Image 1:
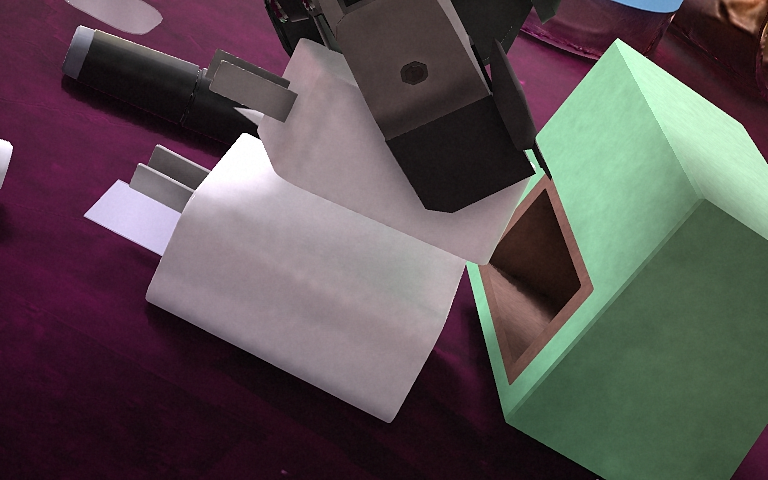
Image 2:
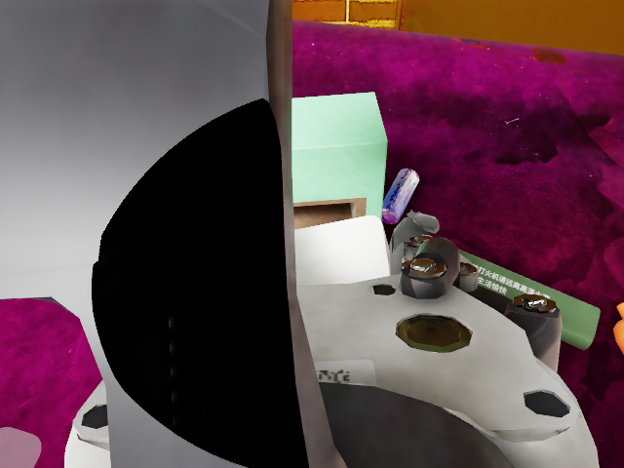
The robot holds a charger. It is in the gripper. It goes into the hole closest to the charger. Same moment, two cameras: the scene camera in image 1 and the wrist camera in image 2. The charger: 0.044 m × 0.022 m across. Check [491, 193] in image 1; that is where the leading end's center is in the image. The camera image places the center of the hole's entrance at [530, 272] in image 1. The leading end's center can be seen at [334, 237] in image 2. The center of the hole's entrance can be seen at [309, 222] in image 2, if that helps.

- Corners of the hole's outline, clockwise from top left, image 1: [545, 187], [581, 286], [513, 364], [485, 259]
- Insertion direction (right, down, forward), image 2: [-0.04, -0.73, 0.68]
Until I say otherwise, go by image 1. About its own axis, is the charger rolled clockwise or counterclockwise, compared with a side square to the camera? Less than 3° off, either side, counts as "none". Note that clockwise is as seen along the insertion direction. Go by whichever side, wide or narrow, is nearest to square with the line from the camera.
Clockwise
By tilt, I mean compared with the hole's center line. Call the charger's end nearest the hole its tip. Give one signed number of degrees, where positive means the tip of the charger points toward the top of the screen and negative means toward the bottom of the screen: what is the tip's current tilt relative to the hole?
7.5
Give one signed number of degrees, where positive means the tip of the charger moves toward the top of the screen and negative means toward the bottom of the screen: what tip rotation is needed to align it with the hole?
-7.5
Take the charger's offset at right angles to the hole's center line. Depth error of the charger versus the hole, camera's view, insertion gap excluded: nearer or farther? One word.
nearer
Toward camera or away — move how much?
15 mm away from the camera.
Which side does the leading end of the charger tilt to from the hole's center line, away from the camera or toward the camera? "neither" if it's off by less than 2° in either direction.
Toward
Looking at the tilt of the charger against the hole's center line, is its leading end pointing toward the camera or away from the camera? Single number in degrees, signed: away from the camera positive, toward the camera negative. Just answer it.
-3.5
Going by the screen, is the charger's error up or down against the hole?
The error is up on the screen.
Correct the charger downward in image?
Yes
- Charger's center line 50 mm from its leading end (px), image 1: [273, 95]
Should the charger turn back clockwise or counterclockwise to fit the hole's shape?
clockwise
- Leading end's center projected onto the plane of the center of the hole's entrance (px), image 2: [330, 199]
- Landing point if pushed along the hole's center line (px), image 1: [579, 248]
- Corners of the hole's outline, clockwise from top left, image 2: [261, 209], [355, 202], [355, 235], [267, 241]
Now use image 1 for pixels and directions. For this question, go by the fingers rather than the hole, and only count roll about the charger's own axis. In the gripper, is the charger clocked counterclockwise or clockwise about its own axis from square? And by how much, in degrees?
Counterclockwise, 11.4°
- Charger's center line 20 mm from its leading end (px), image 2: [337, 277]
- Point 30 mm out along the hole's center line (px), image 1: [421, 205]
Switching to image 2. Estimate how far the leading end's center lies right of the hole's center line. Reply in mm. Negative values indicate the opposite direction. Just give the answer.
11
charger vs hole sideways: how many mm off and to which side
11 mm, right
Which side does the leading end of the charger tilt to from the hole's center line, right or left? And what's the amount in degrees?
Right, 0.8°
